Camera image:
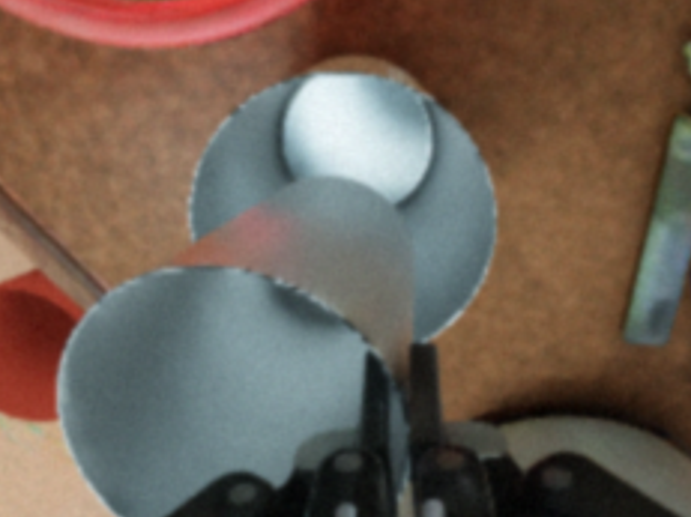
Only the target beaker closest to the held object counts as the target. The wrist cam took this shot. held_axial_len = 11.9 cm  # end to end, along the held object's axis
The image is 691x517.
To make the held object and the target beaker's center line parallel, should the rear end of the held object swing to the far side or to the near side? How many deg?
far side, 1.4 deg
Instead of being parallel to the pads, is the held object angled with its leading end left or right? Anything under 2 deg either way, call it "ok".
right
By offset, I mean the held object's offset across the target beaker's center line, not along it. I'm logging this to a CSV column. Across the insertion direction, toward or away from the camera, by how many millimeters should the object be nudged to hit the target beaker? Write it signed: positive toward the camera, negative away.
5
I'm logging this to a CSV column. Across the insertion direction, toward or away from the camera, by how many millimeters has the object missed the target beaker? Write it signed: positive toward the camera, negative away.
-5
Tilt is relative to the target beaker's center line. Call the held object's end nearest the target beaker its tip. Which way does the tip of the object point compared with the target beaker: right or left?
Right
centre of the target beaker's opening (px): (342, 231)
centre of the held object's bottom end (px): (334, 254)
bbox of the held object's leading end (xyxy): [258, 177, 411, 324]
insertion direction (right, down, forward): [0.03, -0.49, 0.87]
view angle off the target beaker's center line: 21.0 deg
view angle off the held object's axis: 22.7 deg
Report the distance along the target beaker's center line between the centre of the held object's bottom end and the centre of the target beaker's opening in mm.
Can't tell exactly from this far: probably 5 to 34 mm. A closer look would help.
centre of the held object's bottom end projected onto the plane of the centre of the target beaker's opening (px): (336, 243)
